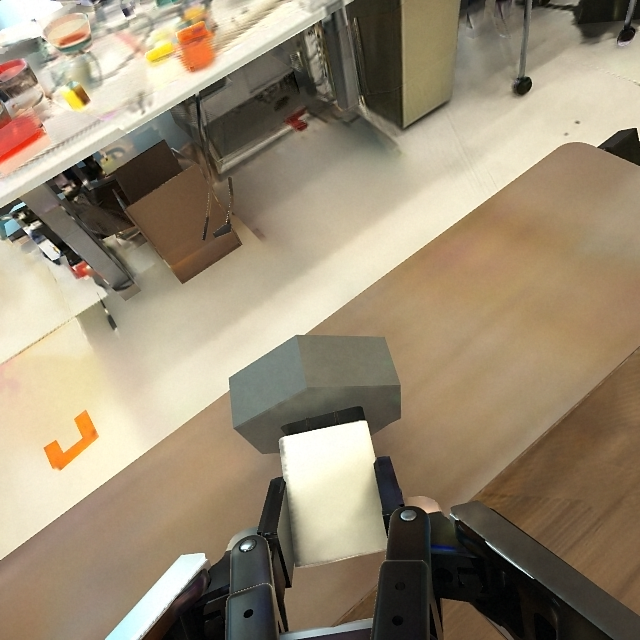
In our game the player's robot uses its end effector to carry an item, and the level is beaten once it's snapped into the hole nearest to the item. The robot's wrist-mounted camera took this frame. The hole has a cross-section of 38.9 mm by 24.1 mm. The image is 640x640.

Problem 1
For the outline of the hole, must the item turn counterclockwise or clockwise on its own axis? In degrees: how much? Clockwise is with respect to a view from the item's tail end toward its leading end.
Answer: counterclockwise, 2°
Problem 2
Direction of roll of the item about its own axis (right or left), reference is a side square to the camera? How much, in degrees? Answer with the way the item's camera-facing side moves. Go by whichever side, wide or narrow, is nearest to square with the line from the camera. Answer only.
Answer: left, 4°
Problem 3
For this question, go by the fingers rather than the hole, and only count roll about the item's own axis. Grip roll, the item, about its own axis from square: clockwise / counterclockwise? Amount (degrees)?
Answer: clockwise, 2°
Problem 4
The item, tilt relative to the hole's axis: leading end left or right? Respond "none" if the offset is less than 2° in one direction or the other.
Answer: none
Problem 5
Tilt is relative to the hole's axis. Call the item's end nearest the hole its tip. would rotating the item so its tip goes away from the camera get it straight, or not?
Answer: yes
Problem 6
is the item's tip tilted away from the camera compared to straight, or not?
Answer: no
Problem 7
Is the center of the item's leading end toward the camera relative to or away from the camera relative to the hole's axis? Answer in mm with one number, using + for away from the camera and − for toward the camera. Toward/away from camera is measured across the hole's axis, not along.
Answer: -12.4
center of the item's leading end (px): [321, 415]
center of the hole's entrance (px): [324, 423]
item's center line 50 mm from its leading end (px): [344, 538]
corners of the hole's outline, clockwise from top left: [278, 426], [362, 404], [366, 421], [290, 441]
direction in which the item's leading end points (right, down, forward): [-0.18, -0.84, 0.51]
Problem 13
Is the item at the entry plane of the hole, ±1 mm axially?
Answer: yes
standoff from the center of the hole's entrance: 0.4 mm
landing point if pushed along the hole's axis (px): [321, 414]
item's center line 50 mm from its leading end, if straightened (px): [347, 537]
